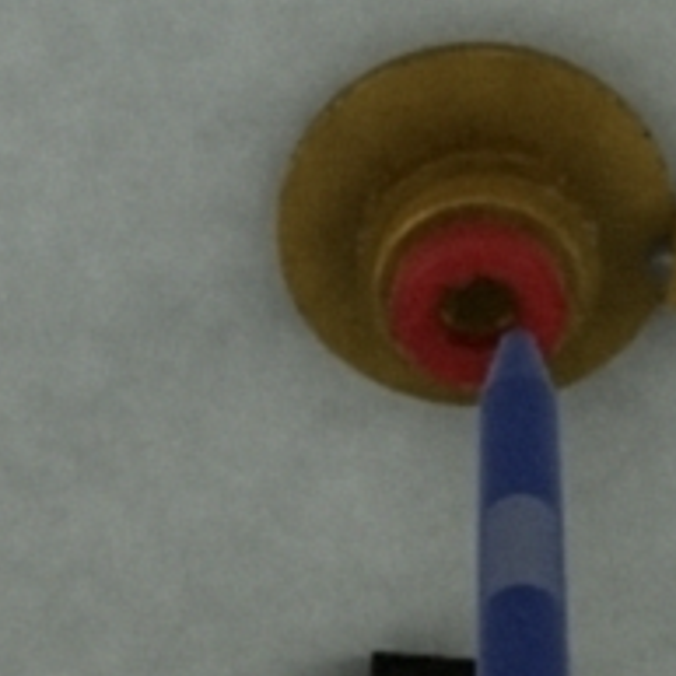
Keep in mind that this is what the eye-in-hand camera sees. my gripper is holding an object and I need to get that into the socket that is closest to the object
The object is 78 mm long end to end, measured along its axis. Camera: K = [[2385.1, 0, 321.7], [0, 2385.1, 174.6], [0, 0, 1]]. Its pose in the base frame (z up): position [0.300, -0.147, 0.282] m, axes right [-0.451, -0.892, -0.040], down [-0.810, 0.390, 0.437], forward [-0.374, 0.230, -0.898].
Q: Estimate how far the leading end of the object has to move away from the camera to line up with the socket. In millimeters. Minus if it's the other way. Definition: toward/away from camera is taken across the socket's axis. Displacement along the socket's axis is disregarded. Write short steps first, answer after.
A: Leading end at [517, 343], socket at [479, 319]
Gap along the axis ≈ 8.3 mm
Pushed straight in, it lands at [515, 302]
Its miss has a component of 15.4 px toward the camera
Scale that way ≈ 8.55 px/mm
Offset = 15.4 / 8.55 = 1.8 mm
Answer: 1.8
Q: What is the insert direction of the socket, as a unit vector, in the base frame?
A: [0.00, 0.00, -1.00]
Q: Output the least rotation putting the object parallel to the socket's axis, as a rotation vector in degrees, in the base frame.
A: [3, 4, 0]
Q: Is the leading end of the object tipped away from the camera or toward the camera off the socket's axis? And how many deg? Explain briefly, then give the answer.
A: If it were straight, the object would be seen about 30° from end-on
It's seen about 35° from end-on
Its tail end leans 35 - 30 = 5° away from the camera, so its leading end points toward the camera
Answer: 5° toward
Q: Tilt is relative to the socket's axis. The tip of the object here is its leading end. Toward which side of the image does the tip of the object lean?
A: Right
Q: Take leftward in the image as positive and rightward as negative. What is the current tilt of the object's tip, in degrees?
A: -2°
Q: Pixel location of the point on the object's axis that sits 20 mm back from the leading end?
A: [519, 468]
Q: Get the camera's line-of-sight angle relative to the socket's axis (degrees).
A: 29
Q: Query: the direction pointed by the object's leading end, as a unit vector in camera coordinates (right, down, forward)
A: [0.06, -0.51, 0.86]
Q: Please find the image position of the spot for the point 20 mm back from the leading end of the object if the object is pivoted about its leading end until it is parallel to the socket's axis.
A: [525, 452]
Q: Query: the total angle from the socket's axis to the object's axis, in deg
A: 5
